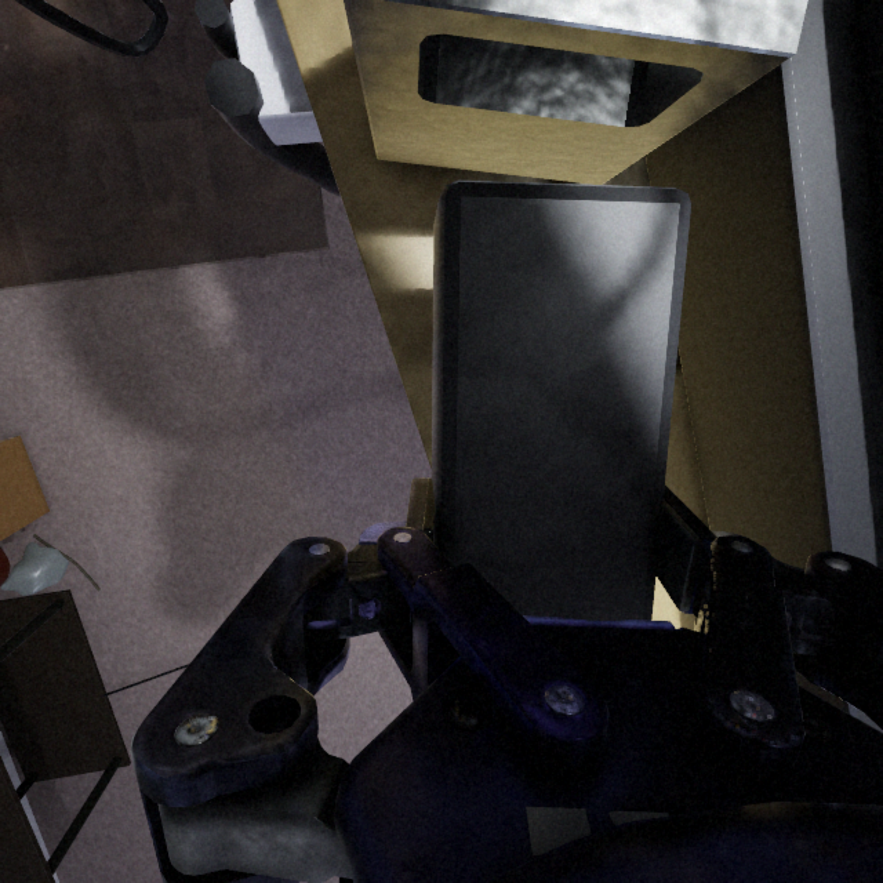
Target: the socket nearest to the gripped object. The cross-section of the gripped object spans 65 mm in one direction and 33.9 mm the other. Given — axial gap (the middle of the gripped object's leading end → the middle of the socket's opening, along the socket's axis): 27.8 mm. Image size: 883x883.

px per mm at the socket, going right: 3.8
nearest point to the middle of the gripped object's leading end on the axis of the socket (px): (534, 199)

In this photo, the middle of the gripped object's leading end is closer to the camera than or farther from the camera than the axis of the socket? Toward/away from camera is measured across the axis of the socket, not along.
closer

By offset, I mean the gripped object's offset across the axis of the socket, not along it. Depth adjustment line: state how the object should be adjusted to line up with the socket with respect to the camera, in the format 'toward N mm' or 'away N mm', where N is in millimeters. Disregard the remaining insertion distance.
away 3.0 mm
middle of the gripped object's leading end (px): (553, 197)
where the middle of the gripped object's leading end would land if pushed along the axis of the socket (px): (568, 83)
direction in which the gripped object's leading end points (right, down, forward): [0.01, -0.98, -0.18]
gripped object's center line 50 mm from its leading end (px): (544, 380)

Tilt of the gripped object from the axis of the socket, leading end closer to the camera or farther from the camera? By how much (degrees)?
farther, 3°

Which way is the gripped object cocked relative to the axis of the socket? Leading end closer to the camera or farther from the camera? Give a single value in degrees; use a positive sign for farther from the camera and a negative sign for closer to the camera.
3
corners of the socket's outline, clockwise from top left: (419, 30), (714, 70), (641, 129), (417, 101)
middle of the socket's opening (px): (548, 87)
